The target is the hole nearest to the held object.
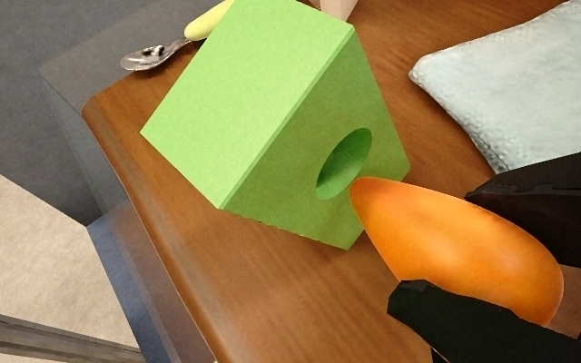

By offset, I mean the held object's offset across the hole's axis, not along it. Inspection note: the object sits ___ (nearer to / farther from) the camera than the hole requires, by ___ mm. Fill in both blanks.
Farther from, 6.7 mm

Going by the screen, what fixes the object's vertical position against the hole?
Bring it higher

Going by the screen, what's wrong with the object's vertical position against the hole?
It's low

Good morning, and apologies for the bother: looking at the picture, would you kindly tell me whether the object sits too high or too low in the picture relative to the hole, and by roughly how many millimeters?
Too low, by 3.4 mm
